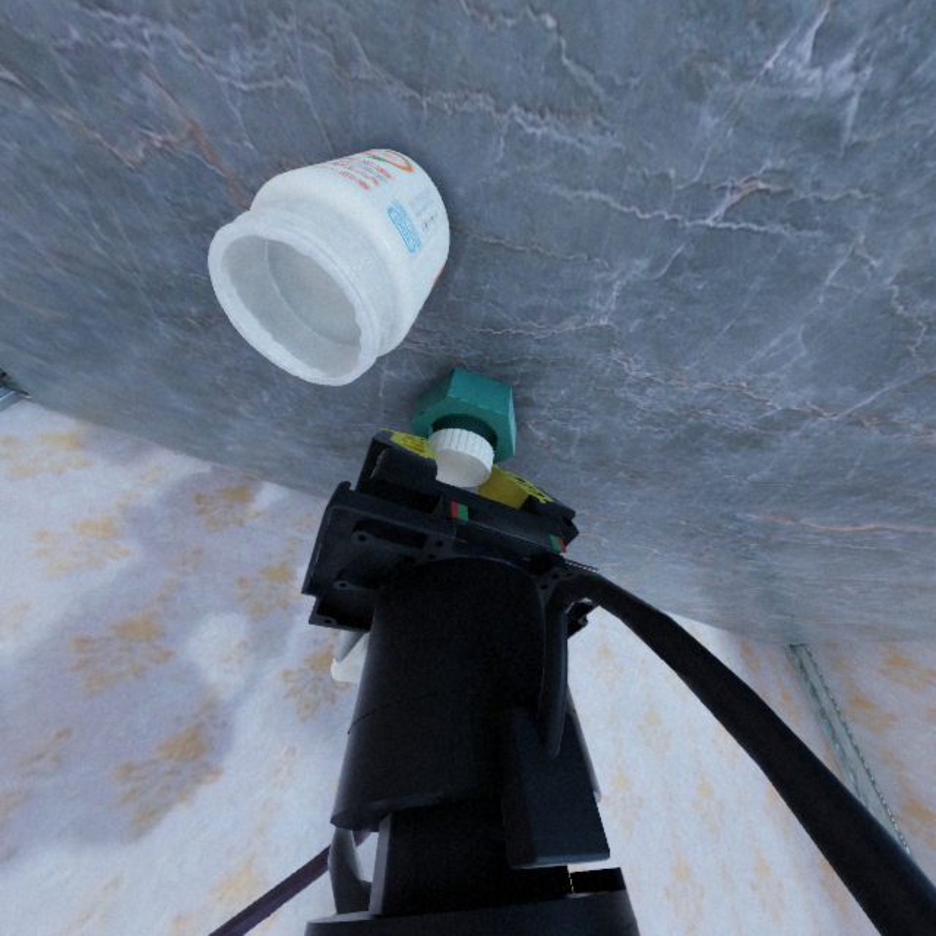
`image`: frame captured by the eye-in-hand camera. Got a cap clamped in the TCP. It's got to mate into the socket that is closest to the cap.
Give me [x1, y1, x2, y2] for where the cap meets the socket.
[410, 330, 560, 480]
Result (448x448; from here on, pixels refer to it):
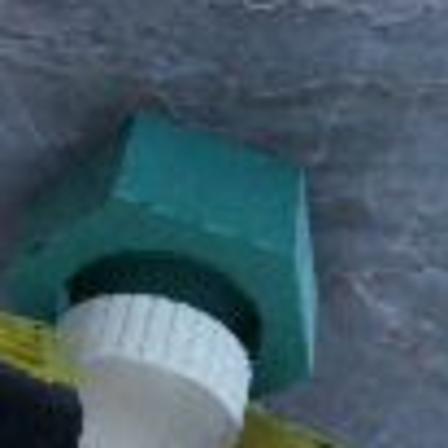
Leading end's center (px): (151, 360)
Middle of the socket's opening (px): (159, 329)
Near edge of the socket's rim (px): (174, 252)
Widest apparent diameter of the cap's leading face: 199 px
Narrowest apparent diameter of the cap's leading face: 115 px
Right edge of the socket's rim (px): (260, 350)
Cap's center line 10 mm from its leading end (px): (142, 399)
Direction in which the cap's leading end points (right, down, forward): [0.18, -0.83, 0.53]
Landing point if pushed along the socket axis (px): (153, 351)
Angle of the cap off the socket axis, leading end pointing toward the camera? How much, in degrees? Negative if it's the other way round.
5.4
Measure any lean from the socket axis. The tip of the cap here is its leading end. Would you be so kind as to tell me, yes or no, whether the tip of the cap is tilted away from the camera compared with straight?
No
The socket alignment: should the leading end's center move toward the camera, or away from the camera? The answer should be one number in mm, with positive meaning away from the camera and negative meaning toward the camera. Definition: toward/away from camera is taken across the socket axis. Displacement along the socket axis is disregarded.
-6.9
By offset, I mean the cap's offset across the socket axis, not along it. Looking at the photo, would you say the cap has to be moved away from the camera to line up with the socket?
No
